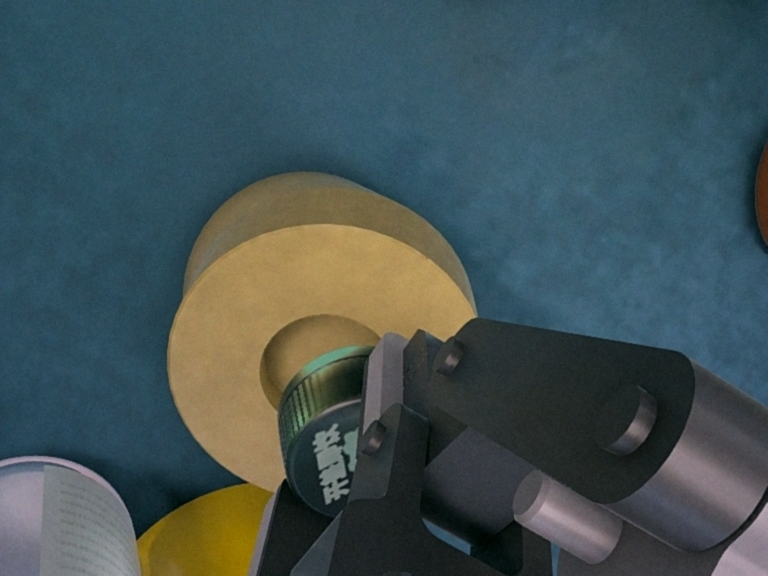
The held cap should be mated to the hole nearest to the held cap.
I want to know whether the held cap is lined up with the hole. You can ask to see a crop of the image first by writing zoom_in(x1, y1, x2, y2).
zoom_in(170, 150, 570, 550)
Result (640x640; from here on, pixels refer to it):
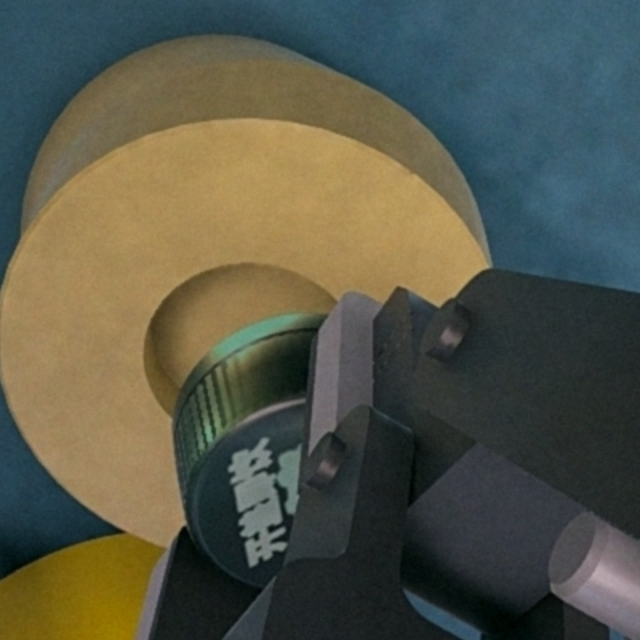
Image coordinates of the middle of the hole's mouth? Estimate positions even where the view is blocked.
(251, 359)
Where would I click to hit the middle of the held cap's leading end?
(294, 415)
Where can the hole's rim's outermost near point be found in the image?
(257, 262)
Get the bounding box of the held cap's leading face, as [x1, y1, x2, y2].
[171, 311, 412, 511]
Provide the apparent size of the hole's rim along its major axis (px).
216 px
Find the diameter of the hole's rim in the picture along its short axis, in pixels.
186 px
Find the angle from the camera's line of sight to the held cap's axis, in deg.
38.3 degrees
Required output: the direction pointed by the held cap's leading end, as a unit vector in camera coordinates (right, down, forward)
[-0.22, -0.48, 0.85]
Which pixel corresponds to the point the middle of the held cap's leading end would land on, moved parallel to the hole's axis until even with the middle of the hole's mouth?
(299, 289)
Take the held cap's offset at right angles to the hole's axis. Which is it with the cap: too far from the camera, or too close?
Too close to the camera, 12.4 mm.
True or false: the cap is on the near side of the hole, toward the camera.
True
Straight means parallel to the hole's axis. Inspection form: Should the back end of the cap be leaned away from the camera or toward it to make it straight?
The back end should be leaned 3.7° toward the camera.
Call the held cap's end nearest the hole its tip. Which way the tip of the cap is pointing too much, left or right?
It points too much to the left.
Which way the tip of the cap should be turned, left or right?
It should be turned to the right.
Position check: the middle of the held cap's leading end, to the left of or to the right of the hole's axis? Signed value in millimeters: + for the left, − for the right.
-6.4
